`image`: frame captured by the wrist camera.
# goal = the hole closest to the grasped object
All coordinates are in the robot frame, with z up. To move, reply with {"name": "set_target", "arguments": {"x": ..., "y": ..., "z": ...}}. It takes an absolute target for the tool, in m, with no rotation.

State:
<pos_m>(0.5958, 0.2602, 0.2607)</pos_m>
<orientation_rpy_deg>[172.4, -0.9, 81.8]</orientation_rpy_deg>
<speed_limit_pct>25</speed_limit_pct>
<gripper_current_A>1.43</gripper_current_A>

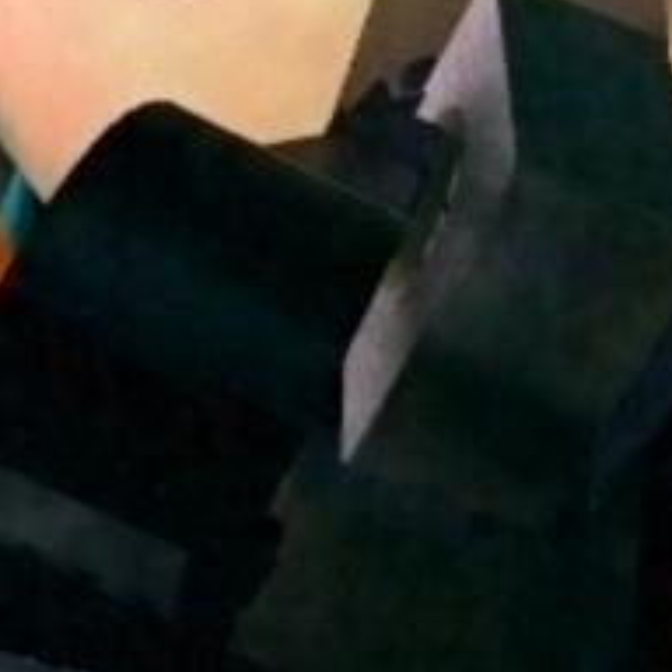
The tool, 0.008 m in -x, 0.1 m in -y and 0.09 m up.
{"name": "set_target", "arguments": {"x": 0.5878, "y": 0.1602, "z": 0.3507}}
